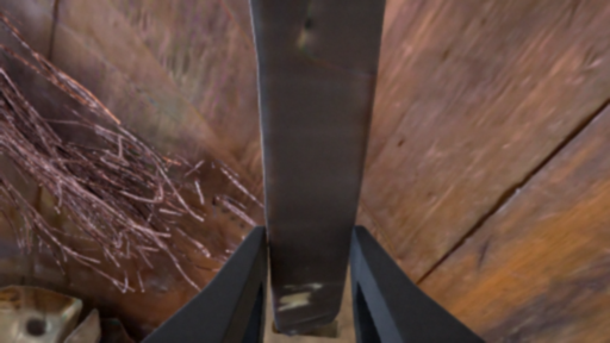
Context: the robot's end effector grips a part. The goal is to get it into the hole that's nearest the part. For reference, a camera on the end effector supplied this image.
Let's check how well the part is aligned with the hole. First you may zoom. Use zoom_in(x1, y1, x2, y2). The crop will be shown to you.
zoom_in(160, 43, 460, 343)
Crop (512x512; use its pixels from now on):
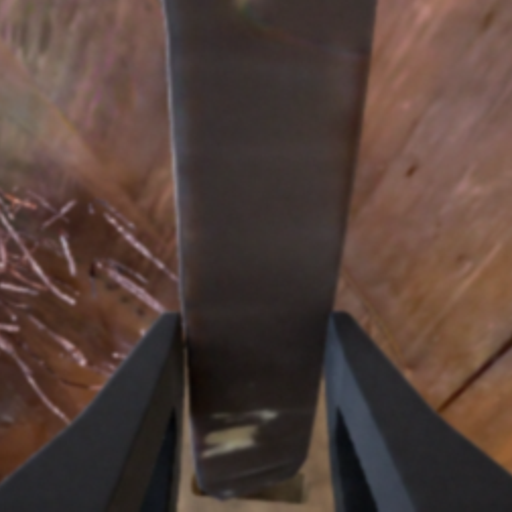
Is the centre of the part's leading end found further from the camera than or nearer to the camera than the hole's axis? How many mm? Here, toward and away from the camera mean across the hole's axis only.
Nearer, 12.9 mm
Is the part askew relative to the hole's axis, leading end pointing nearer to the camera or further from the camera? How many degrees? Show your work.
If it were straight, the part would be seen about 32° from end-on
It's seen about 26° from end-on
Its back end leans 32 - 26 = 6° nearer to the camera, so its leading end points further from the camera
So: Further, 6 degrees
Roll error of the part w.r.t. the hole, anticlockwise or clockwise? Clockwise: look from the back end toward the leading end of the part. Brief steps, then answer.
Across its leading end, its midline runs from (215, 498) to (284, 478)
Matched to the hole, that would run from (214, 485) to (286, 491)
So it's rolled about 21° anticlockwise
So: Anticlockwise
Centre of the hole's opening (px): (250, 484)
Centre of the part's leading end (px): (250, 488)
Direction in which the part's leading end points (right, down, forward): [-0.01, 0.74, 0.67]
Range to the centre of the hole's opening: 17.5 cm
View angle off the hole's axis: 33 degrees
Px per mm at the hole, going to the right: 4.2
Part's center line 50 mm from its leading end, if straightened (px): (257, 312)
